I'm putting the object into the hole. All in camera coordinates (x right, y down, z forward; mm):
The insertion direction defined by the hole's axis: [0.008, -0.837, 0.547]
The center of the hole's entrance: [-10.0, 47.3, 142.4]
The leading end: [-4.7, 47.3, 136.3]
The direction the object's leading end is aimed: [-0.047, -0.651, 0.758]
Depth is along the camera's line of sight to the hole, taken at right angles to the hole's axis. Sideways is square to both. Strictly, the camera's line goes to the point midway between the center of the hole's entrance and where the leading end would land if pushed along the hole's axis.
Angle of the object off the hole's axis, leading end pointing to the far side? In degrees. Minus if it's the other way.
16

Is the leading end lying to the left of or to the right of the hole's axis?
right

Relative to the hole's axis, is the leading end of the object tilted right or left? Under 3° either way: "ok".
ok

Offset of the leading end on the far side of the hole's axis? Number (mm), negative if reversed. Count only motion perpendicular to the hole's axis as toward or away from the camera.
-5.4
